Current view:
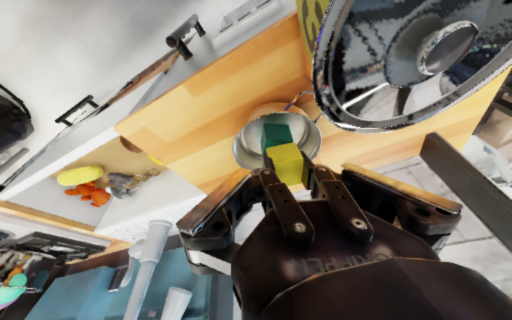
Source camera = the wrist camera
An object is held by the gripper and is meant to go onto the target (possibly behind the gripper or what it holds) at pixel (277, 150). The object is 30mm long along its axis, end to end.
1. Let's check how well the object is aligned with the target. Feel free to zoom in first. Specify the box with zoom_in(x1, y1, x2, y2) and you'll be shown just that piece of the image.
zoom_in(230, 110, 330, 210)
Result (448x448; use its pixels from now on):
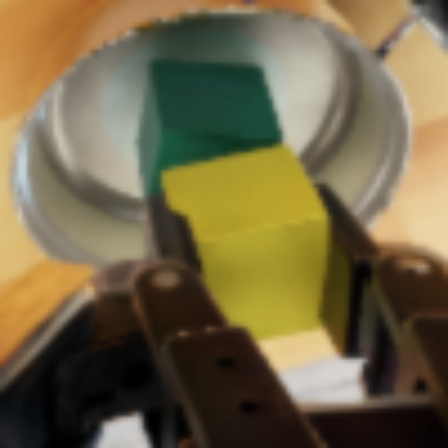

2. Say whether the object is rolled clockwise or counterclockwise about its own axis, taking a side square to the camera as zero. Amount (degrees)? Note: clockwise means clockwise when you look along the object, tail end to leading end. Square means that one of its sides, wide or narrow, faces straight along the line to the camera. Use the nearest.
9° clockwise

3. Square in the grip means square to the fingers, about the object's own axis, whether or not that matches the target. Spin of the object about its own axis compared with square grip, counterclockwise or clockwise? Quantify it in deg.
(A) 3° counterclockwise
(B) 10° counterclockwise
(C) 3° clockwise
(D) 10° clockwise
B

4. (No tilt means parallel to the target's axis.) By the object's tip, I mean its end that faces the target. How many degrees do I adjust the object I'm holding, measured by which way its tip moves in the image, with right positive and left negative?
4°

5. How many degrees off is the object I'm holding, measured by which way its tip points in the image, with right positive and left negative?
-4°

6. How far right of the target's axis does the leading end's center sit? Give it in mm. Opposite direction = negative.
3

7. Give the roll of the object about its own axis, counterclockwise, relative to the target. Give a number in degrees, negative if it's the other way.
17

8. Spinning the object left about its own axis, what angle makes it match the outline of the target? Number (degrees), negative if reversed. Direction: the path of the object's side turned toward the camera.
-17

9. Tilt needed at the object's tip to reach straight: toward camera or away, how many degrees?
Toward, 13°

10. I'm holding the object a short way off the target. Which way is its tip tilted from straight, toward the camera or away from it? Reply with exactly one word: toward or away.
away

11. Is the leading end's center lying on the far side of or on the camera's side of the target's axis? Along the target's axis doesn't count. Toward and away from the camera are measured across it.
Camera's side

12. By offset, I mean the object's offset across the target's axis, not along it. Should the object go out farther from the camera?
Yes
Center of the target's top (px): (211, 181)
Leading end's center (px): (232, 209)
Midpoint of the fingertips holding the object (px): (236, 223)
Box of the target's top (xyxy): [143, 132, 286, 223]
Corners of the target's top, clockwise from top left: (160, 132), (286, 138), (256, 223), (143, 220)
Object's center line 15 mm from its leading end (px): (245, 247)
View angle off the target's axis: 46°
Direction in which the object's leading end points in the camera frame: [-0.07, -0.56, 0.83]
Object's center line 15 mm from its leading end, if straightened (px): (243, 259)
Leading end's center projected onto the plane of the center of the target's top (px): (223, 169)
